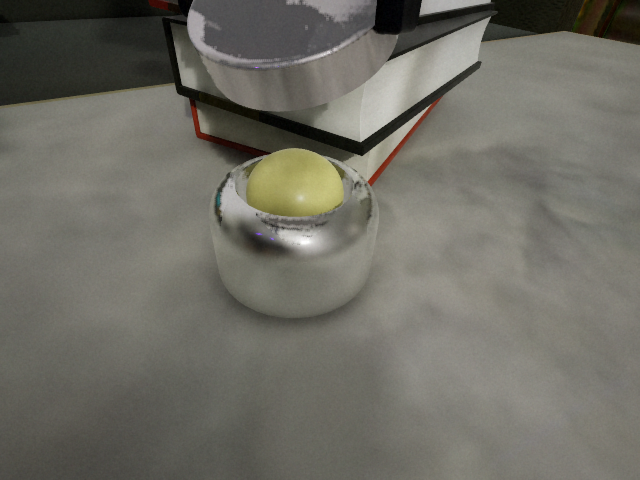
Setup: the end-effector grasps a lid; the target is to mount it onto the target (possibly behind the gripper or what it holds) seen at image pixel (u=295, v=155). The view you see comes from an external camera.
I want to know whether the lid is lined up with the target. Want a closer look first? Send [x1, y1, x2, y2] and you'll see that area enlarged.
[140, 0, 430, 290]
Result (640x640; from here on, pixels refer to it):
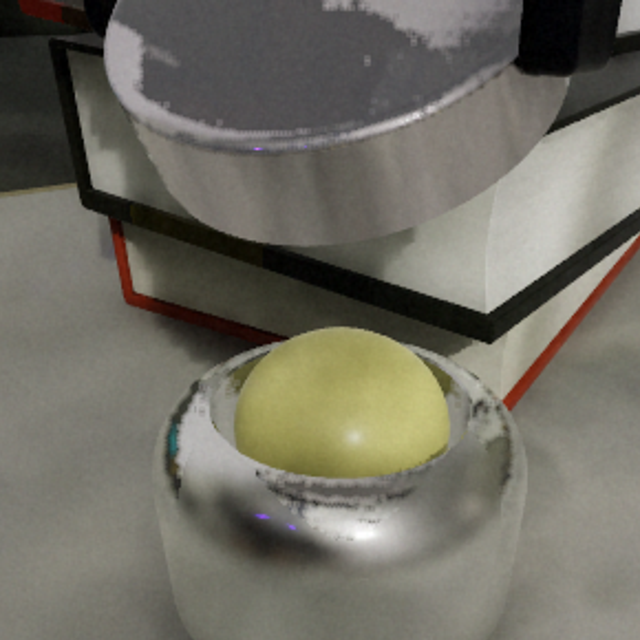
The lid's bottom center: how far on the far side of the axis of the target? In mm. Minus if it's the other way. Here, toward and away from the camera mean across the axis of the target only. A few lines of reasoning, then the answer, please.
Bottom at (352, 85), target at (342, 342)
Gap along the axis ≈ 41.5 mm
Pushed straight on, it lands at (351, 343)
Its miss has a component of 1.0 px towards the camera
Scale that way ≈ 2.54 px/mm
Offset = 1.0 / 2.54 = 0.4 mm
Answer: -0.4
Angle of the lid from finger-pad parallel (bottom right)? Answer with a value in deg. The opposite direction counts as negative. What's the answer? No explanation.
-2
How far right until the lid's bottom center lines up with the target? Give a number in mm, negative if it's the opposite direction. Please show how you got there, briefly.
Bottom at (352, 85), target at (342, 342)
Gap along the axis ≈ 41.5 mm
Pushed straight on, it lands at (351, 343)
Its miss has a component of 8.8 px right
Scale that way ≈ 5.49 px/mm
Offset = 8.8 / 5.49 = 1.6 mm
Answer: -1.6
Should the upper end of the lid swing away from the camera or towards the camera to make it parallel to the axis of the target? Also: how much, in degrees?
23° away
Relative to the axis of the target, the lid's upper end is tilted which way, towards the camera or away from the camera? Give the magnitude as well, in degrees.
23° towards
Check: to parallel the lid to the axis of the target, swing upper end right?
yes
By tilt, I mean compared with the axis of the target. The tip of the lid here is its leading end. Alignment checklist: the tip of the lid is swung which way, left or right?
right
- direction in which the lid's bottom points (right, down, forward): [0.18, 0.43, 0.88]
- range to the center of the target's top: 14.6 cm
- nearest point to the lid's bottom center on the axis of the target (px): (342, 84)
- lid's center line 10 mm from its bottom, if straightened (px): (353, 4)
